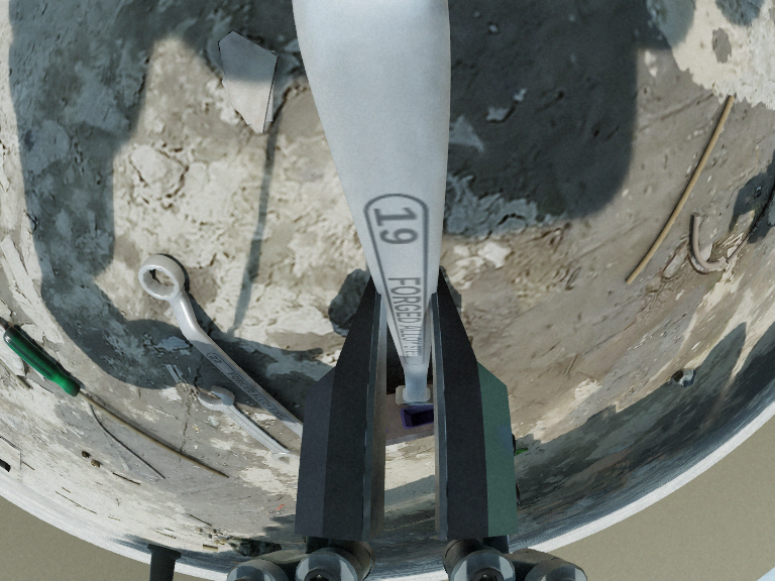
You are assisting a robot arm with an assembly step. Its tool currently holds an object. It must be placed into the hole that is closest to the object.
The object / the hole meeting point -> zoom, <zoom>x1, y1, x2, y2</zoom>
<zoom>350, 350, 470, 470</zoom>
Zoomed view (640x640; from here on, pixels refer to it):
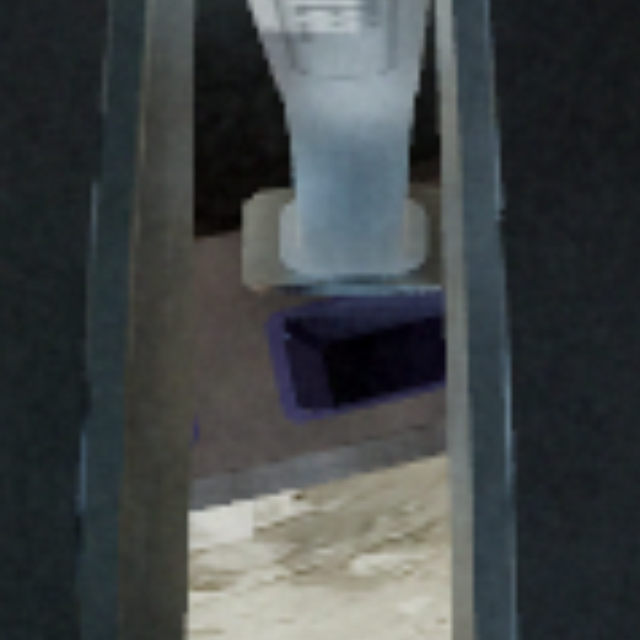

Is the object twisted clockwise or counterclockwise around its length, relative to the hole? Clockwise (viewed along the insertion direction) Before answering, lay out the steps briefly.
Across its leading end, its midline runs from (307, 251) to (403, 250)
Matched to the hole, that would run from (308, 262) to (402, 239)
So it's rolled about 13° clockwise
Answer: Clockwise

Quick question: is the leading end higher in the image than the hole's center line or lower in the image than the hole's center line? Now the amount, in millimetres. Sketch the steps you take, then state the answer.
Leading end at (355, 251), hole at (391, 341)
Gap along the axis ≈ 21.7 mm
Pushed straight in, it lands at (381, 278)
Its miss has a component of 63.9 px up in the image
Scale that way ≈ 7.3 px/mm
Offset = 63.9 / 7.3 = 8.8 mm
Answer: 8.8 mm higher

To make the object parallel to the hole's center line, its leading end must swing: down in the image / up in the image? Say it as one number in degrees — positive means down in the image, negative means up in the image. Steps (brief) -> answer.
Leading end at (355, 251)
50 mm back along its center line: (350, 209)
If it were straight, that would be at (271, 164)
The difference has a component of 48.1 px down in the image
At about 10.01 px/mm, that's 48.1 / 10.01 = 4.8 mm
Its back end leans asin(4.8 / 50) = 6° that way, so its leading end points up in the image
Answer: 6

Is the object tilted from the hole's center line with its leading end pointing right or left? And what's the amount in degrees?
9° left

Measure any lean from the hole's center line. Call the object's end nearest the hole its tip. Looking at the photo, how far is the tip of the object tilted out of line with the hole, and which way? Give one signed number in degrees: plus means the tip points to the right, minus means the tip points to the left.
-9°
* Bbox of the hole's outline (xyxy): [278, 265, 507, 416]
